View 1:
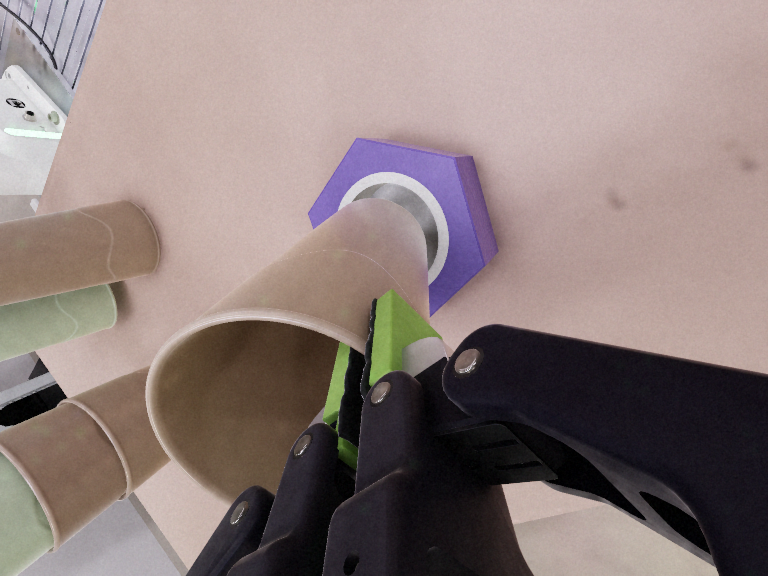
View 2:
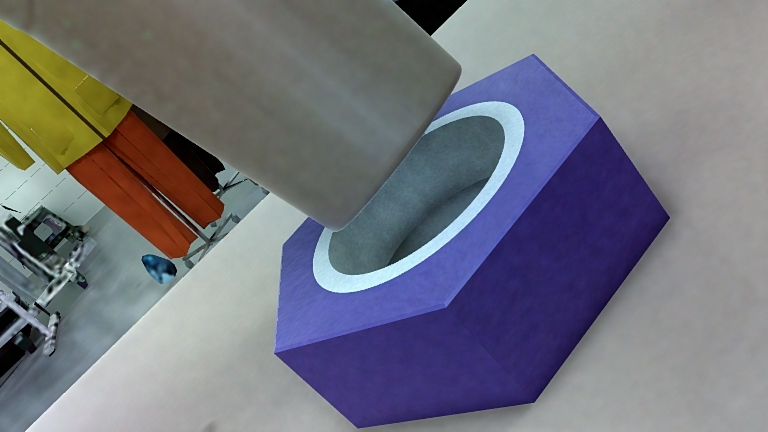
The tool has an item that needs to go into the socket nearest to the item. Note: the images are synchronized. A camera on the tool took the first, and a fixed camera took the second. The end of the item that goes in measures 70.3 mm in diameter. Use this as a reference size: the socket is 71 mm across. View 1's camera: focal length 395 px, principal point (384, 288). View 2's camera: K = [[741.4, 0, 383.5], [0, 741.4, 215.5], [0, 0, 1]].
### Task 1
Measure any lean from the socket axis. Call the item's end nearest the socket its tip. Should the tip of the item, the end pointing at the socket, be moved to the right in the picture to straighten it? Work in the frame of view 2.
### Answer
No
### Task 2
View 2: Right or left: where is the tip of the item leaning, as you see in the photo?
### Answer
right
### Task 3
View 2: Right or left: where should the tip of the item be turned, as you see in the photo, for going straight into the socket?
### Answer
left
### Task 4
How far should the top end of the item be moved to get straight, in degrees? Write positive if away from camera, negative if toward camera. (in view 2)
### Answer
-15.7°
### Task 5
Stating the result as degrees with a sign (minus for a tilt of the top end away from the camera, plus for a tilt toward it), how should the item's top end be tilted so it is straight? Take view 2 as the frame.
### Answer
+15.7°
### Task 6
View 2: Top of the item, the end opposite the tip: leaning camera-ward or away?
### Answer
Away
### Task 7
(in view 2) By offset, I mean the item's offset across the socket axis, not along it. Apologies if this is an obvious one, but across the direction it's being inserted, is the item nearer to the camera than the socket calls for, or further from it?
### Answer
further
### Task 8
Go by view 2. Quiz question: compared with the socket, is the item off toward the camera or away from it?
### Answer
Away from it
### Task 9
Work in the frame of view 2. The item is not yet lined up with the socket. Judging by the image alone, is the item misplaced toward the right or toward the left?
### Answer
Toward the right
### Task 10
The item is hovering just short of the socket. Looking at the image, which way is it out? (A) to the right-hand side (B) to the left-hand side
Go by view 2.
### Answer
A
